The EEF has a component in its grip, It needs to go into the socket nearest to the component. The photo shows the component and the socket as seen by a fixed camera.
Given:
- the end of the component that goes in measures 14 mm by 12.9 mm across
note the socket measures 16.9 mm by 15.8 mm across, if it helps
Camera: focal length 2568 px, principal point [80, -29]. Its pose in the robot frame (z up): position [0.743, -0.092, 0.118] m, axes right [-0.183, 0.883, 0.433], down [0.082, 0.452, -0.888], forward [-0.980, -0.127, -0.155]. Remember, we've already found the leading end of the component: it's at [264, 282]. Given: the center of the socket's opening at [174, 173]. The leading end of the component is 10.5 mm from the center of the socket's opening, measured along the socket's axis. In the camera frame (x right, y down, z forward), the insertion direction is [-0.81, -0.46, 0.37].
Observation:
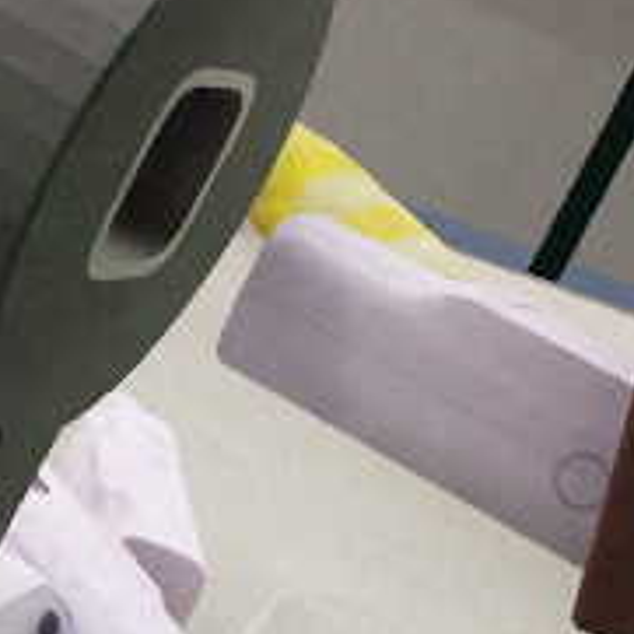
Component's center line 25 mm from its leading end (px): [551, 441]
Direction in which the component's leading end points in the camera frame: [-0.82, -0.43, 0.37]
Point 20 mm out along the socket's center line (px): [390, 301]
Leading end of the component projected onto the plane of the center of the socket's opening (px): [153, 215]
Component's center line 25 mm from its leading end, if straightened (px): [546, 452]
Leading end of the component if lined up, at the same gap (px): [286, 240]
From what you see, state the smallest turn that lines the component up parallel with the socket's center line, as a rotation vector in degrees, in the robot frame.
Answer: [-2, 1, 0]
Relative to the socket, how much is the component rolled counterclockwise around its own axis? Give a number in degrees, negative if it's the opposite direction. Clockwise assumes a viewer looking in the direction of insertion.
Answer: 1
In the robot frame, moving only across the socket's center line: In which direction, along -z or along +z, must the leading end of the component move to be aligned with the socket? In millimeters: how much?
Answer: +z, 3.8 mm
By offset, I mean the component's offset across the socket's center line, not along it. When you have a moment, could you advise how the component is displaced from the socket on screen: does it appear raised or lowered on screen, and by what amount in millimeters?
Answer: Lowered, 3.7 mm
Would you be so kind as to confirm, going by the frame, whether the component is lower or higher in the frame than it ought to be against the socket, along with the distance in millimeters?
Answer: Lower, 3.7 mm
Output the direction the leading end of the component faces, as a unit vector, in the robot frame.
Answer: [-0.25, -0.97, -0.03]
